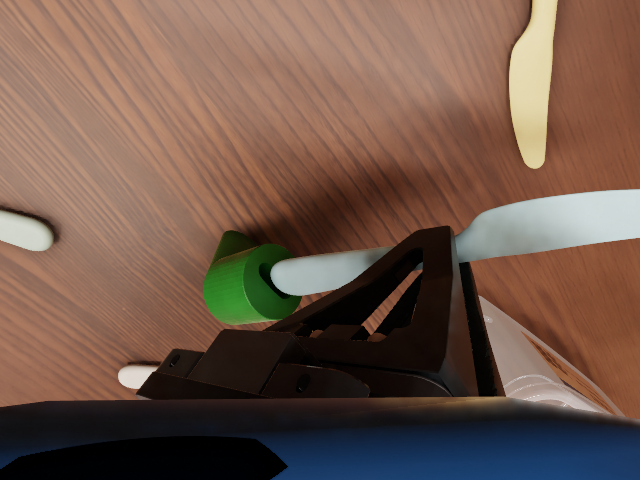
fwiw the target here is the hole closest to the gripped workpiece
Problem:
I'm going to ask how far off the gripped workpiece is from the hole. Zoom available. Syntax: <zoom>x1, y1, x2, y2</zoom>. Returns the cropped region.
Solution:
<zoom>250, 190, 430, 370</zoom>
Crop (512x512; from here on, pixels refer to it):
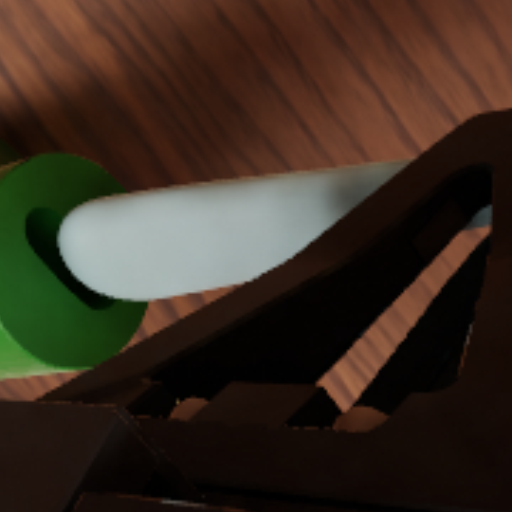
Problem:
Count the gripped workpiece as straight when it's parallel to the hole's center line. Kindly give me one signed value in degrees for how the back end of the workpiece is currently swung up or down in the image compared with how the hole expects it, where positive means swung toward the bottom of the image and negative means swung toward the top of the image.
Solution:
+2.2°
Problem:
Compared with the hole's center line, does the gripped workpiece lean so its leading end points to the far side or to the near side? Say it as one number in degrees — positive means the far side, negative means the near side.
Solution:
-9.9
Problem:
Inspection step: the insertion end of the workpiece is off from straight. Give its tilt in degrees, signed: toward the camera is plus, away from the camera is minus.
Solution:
9.9°
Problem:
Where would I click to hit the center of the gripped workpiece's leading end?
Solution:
[71, 258]
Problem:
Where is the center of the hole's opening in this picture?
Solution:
[71, 259]
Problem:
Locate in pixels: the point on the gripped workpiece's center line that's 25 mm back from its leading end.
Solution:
[184, 240]
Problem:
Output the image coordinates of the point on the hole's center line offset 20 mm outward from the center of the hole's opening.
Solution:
[146, 242]
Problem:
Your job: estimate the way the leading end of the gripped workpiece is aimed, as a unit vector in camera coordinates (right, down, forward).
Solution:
[-0.81, 0.18, 0.56]
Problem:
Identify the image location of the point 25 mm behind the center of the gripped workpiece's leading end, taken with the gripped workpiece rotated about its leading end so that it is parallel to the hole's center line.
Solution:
[166, 237]
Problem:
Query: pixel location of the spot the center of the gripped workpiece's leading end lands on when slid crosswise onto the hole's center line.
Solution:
[72, 259]
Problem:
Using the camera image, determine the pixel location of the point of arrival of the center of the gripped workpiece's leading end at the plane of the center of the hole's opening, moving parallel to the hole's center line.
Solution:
[70, 259]
